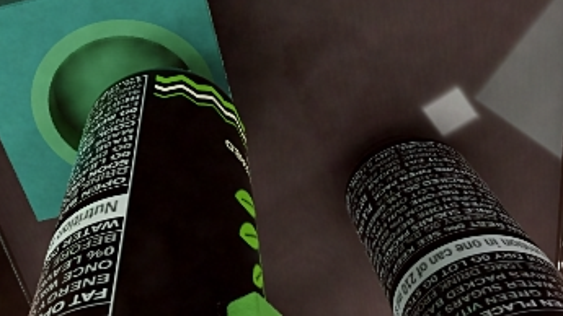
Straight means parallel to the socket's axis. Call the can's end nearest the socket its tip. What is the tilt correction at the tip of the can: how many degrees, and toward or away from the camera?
4° away from the camera
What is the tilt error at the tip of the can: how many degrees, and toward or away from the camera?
4° toward the camera
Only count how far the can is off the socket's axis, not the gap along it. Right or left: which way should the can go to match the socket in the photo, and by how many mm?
Left, 15.0 mm
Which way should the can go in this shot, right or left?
It should go left.
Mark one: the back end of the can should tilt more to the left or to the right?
right
